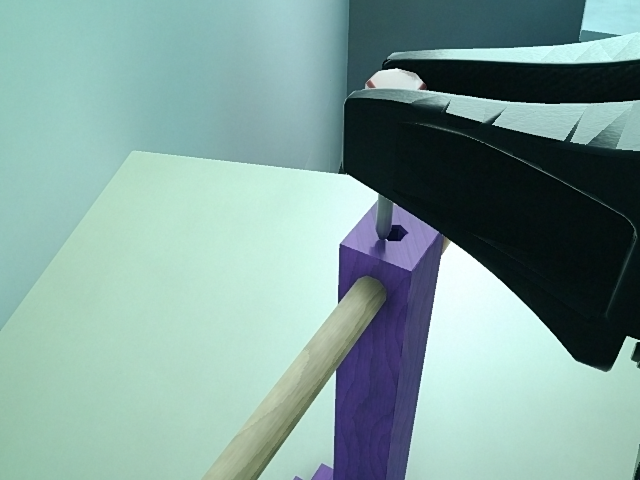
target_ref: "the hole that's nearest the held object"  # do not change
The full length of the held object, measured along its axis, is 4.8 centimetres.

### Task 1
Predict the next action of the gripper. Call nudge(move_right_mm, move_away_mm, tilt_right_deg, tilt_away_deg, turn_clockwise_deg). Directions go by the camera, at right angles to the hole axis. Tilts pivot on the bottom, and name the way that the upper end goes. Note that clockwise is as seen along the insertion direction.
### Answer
nudge(3.0, 3.2, 0, 0, 0)

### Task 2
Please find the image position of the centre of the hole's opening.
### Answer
(393, 232)

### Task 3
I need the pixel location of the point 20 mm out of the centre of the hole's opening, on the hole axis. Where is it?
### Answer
(399, 174)

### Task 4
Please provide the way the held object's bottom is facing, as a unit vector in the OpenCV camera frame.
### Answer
[-0.01, 0.75, 0.66]

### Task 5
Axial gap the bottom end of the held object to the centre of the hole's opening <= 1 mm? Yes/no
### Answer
yes

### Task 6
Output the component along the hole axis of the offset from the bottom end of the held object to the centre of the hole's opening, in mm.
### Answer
0 mm

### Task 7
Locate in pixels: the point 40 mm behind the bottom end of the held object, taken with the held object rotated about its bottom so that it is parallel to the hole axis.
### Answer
(392, 110)

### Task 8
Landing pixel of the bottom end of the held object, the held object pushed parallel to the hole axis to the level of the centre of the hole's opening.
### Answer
(382, 239)
